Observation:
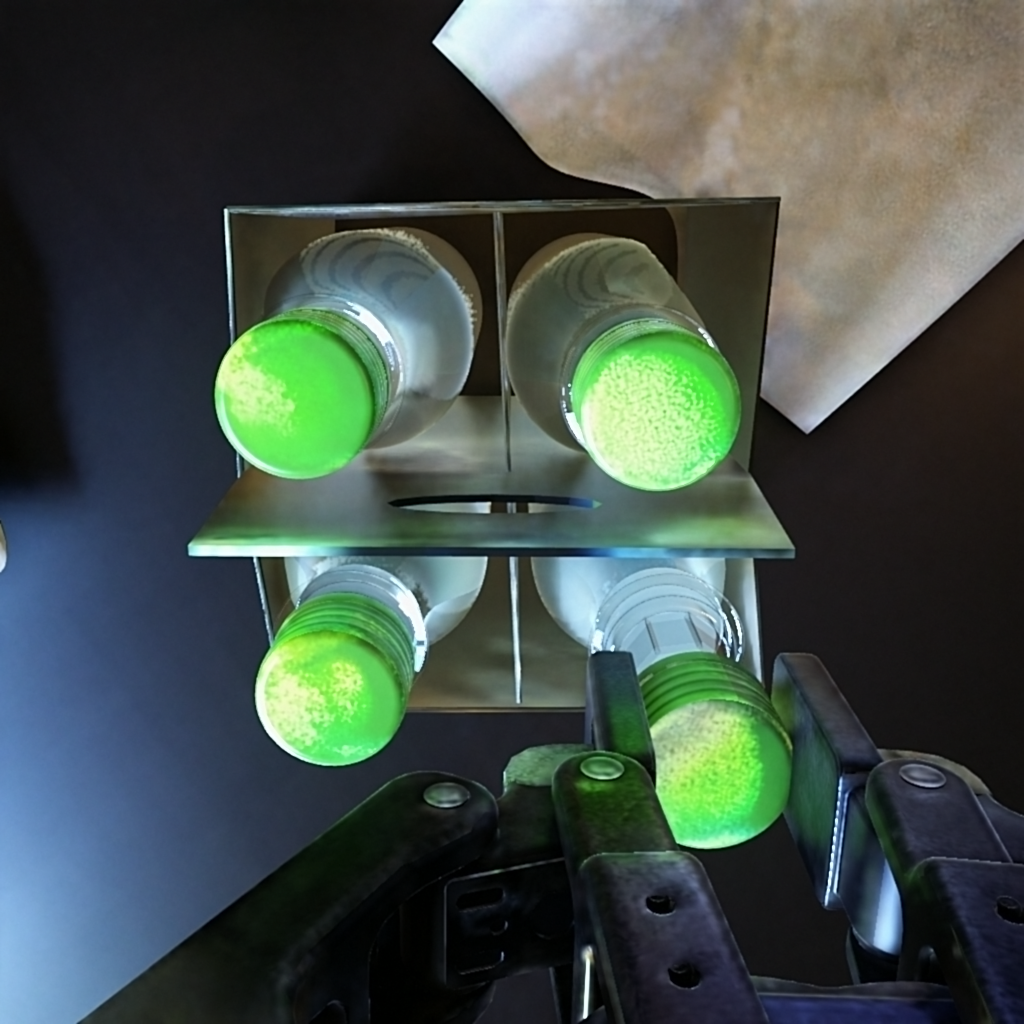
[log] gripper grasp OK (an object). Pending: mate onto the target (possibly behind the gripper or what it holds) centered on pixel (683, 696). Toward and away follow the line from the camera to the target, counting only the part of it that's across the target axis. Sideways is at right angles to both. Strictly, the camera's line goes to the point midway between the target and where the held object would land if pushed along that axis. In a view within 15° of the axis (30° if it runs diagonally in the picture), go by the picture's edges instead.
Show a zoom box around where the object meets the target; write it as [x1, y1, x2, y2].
[580, 560, 860, 840]
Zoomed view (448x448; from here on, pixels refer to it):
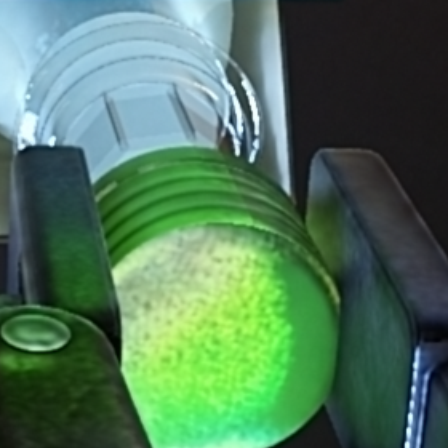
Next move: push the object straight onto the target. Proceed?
No. Shift the object 2.0 mm nearer to the camera. Then slide it straight on.
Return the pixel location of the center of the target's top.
(166, 218)
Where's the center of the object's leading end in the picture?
(180, 259)
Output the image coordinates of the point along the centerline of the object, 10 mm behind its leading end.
(198, 307)
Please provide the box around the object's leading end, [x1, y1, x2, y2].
[56, 144, 305, 371]
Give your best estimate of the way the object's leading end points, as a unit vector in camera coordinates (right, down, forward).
[-0.01, -0.27, 0.96]
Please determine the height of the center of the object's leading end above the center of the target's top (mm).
5.6
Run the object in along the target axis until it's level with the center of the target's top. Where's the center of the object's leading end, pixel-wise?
(171, 234)
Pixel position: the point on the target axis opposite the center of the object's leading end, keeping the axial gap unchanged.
(175, 243)
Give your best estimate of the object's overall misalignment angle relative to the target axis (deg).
0.7
